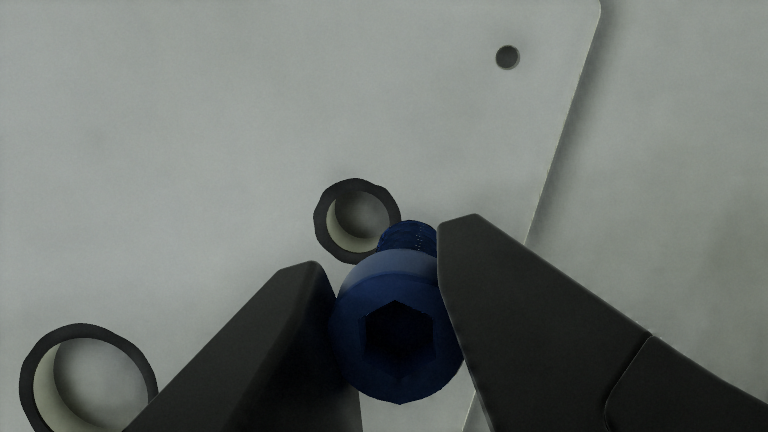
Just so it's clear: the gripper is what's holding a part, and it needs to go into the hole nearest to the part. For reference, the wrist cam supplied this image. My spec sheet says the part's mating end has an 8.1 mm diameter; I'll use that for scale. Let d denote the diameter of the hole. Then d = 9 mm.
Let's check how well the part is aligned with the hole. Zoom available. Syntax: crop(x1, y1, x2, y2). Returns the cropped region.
crop(200, 80, 500, 380)
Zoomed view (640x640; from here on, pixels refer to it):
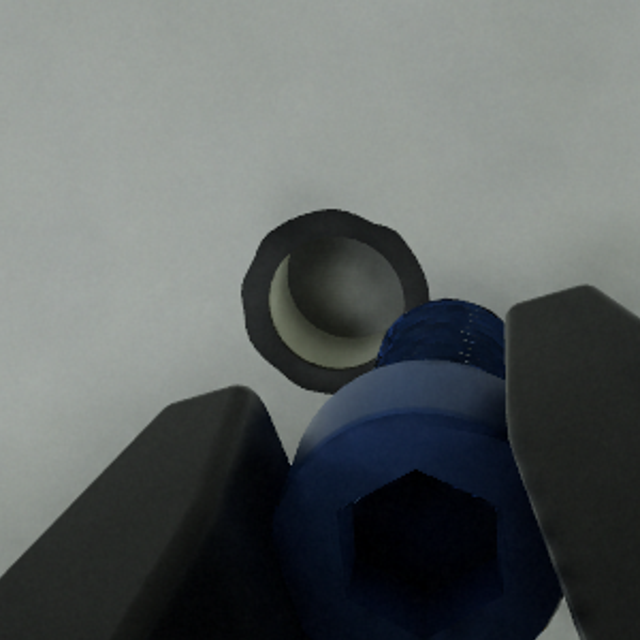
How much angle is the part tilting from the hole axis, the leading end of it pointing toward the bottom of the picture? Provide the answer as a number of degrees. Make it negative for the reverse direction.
-2
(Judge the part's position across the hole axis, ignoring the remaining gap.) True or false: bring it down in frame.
True
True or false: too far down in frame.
False
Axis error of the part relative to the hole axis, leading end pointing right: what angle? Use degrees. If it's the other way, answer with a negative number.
-1
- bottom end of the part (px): (449, 366)
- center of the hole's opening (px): (335, 304)
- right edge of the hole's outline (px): (404, 305)
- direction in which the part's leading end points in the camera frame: [0.07, -0.24, 0.97]
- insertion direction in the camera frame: [0.08, -0.20, 0.98]
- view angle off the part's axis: 16°
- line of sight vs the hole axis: 14°
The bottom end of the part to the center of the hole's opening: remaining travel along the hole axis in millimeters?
Can't tell exactly from nearly end-on: probably 15 to 29 mm. A look from the side would help.
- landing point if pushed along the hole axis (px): (466, 290)
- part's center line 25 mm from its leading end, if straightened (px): (418, 505)
